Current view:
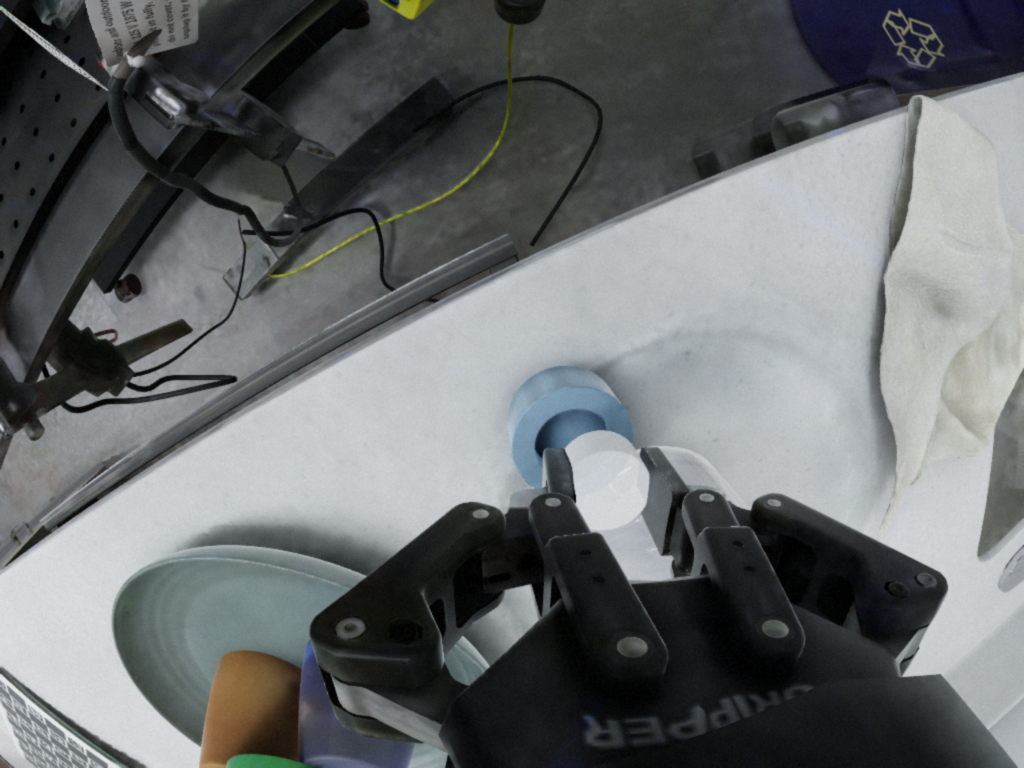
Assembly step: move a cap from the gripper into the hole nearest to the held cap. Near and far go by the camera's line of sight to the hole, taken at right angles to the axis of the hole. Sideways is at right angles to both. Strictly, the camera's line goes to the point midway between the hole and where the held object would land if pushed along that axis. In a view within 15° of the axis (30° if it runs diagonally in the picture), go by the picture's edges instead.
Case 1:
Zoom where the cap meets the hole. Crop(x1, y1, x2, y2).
crop(470, 370, 650, 550)
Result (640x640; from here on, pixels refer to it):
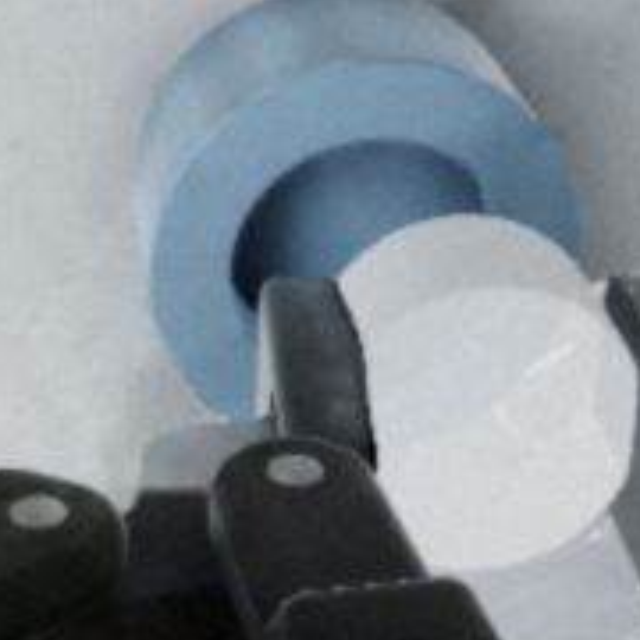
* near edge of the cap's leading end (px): (402, 228)
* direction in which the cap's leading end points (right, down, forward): [-0.01, -0.26, 0.97]
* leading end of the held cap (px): (456, 354)
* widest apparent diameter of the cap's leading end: 297 px
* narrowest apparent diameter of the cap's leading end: 262 px
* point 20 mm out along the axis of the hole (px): (407, 357)
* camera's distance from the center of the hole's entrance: 19.3 cm
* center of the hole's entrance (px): (370, 268)
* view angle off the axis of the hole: 29 deg
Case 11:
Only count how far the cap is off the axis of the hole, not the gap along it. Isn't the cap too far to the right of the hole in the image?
Yes
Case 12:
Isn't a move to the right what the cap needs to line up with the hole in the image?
No
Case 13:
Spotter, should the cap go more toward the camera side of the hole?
Yes
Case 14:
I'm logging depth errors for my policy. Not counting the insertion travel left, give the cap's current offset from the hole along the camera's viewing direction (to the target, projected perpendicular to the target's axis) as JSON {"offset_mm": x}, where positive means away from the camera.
{"offset_mm": 2.6}
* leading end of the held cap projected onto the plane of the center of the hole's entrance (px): (417, 270)
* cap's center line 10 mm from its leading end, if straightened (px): (480, 404)
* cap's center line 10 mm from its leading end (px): (474, 398)
